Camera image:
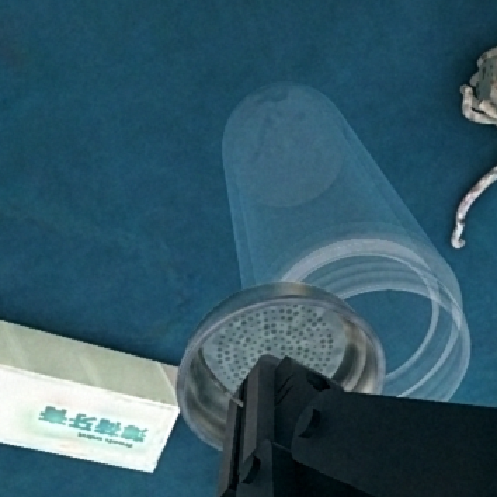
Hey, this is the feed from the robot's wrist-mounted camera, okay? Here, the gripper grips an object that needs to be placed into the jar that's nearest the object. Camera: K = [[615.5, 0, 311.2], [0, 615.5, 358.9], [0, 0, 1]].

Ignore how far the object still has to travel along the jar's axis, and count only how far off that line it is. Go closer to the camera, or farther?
Farther.
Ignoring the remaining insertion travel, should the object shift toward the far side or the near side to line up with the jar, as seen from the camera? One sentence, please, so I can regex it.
It should shift toward the far side.
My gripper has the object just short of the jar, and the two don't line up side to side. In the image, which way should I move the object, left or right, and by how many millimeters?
Right, 24.1 mm
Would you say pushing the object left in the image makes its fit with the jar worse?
Yes
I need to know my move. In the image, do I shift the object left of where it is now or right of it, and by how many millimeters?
Right of it, 24.1 mm
